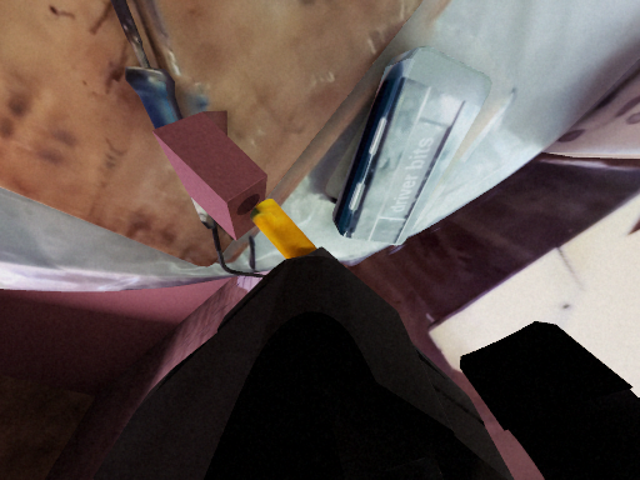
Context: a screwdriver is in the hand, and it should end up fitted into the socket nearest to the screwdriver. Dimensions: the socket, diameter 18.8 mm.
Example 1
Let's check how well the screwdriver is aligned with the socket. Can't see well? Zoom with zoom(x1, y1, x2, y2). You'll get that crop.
zoom(180, 140, 320, 280)
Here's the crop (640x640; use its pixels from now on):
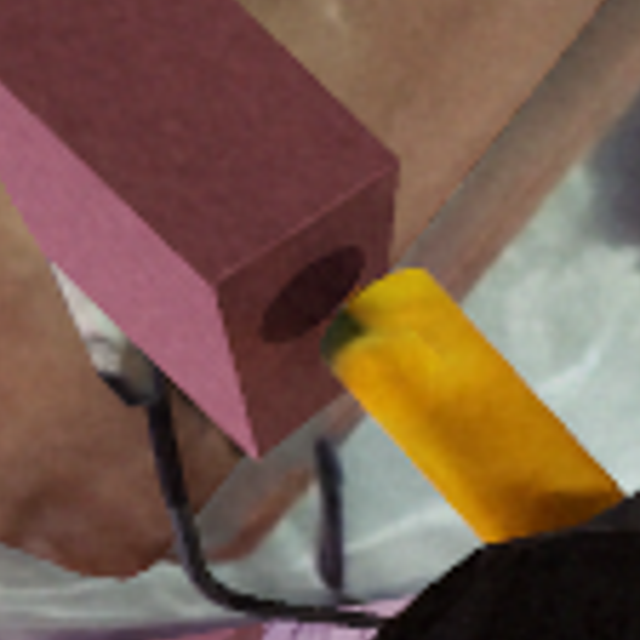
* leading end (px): x=352, y=289
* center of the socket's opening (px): x=314, y=296
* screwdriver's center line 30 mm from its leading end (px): x=500, y=455
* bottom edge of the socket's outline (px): x=264, y=342
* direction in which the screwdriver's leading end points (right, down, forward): [-0.67, -0.74, 0.08]
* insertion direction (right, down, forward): [-0.72, -0.70, -0.01]
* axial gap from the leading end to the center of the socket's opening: 5.9 mm
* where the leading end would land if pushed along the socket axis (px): x=320, y=258
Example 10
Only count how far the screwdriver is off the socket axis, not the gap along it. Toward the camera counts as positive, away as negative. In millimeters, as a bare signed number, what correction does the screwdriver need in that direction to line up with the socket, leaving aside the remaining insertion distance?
-7.8
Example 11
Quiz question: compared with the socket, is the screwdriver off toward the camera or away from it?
Toward it
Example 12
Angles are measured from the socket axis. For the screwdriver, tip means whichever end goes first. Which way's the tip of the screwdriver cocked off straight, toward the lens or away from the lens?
Away
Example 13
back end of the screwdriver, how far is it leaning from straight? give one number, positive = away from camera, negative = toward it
-4°
